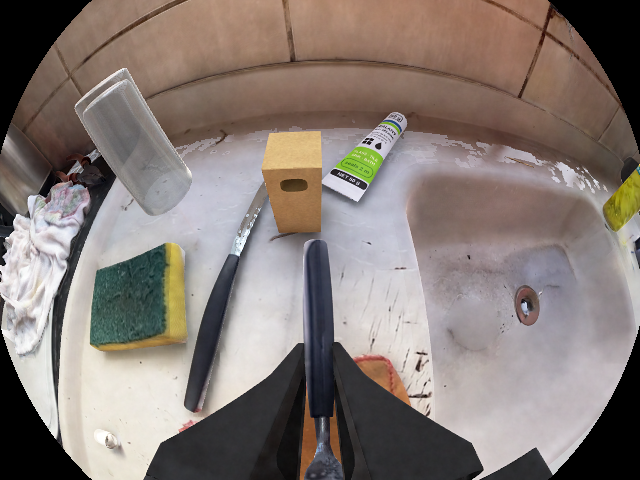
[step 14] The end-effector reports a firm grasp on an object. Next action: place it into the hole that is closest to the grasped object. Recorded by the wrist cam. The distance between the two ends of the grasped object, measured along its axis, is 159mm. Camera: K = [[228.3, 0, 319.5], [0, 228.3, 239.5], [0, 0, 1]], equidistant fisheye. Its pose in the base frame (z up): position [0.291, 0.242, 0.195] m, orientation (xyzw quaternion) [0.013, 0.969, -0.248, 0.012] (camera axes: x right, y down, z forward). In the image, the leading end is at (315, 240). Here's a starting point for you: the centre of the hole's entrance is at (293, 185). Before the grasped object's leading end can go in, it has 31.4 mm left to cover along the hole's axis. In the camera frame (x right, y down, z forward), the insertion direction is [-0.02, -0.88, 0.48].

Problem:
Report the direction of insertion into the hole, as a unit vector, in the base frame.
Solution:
[0.00, -1.00, 0.00]
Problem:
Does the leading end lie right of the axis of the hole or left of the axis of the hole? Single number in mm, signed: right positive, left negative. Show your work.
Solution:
Leading end at (315, 240), hole at (293, 185)
Gap along the axis ≈ 31.4 mm
Pushed straight in, it lands at (315, 195)
Its miss has a component of 21.5 px right
Scale that way ≈ 1.7 px/mm
Offset = 21.5 / 1.7 = 12.6 mm
Answer: 12.6
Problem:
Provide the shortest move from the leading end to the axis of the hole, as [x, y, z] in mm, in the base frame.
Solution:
[11.8, 0.0, 9.4]
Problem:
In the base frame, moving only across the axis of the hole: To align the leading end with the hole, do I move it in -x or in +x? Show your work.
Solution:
Move right ≈ -12.7 mm, along [-1.00, 0.00, -0.10]
Move away from the camera ≈ -8.2 mm, along [0.10, 0.00, -1.00]
x: -12.7 × -1.0 + -8.2 × 0.1 = 11.9 mm
Answer: +x
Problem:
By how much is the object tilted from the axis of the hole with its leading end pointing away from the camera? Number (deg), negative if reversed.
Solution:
1
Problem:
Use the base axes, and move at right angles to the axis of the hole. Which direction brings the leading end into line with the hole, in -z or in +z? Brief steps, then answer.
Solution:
Move right ≈ -12.7 mm, along [-1.00, 0.00, -0.10]
Move away from the camera ≈ -8.2 mm, along [0.10, 0.00, -1.00]
z: -12.7 × -0.1 + -8.2 × -1.0 = 9.5 mm
Answer: +z
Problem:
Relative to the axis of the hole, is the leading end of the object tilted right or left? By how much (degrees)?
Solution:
1 degree left
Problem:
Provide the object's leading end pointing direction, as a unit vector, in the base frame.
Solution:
[0.01, -1.00, -0.02]
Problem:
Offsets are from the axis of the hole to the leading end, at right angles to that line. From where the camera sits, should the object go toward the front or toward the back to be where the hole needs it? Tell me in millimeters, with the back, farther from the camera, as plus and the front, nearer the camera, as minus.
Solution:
-8.2 mm
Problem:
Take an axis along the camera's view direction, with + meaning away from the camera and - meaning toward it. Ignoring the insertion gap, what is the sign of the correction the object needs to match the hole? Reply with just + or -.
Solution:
-
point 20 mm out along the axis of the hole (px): (292, 213)
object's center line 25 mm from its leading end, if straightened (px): (316, 286)
